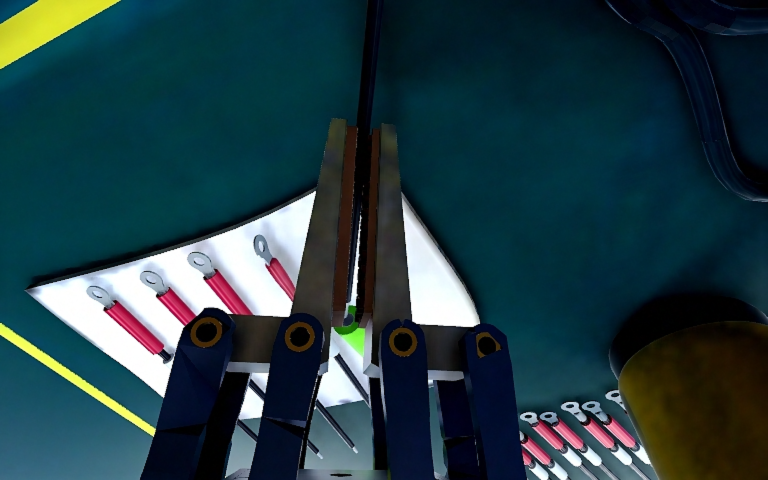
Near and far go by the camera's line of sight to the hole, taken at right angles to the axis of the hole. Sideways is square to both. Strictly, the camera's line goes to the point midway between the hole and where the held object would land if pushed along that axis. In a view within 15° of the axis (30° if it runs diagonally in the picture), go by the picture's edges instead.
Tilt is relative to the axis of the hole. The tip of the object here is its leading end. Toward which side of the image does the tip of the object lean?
Left
